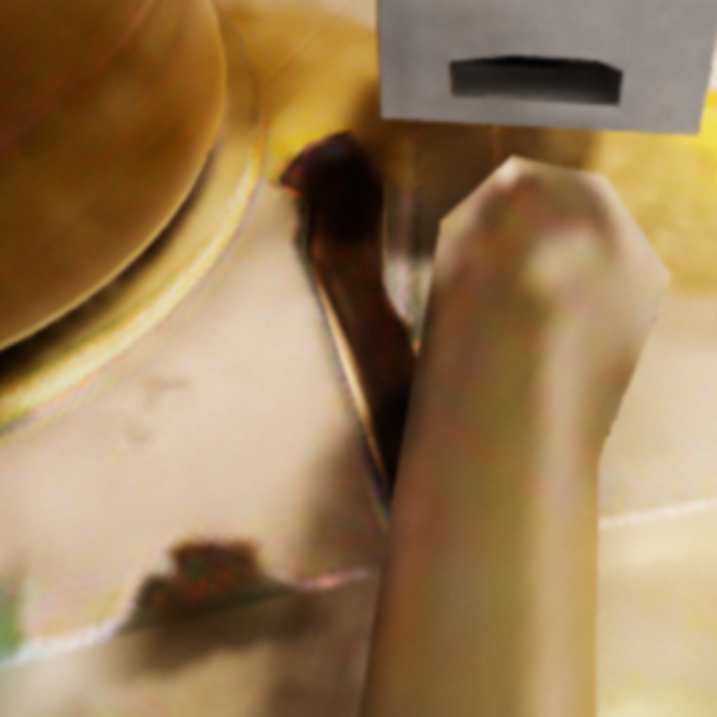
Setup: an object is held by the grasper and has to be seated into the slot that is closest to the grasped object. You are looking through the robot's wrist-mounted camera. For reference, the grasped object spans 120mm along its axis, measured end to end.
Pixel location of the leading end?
x=551, y=168

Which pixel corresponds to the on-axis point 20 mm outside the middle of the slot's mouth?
x=539, y=163

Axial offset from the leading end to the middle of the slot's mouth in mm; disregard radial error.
22.5 mm

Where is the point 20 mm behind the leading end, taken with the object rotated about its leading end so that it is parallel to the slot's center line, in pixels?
x=564, y=332

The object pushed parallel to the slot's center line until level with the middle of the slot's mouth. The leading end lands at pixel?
x=543, y=72

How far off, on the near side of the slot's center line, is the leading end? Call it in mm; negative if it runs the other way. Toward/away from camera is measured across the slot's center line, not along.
0.8

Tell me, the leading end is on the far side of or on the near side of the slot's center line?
Near side

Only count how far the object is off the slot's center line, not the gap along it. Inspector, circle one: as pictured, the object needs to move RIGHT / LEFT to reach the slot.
Left

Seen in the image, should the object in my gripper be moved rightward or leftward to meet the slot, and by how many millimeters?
Leftward, 0.9 mm

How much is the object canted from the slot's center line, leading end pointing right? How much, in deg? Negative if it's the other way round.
4

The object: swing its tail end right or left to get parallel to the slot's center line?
Right

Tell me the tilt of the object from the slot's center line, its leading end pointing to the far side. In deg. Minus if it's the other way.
-19
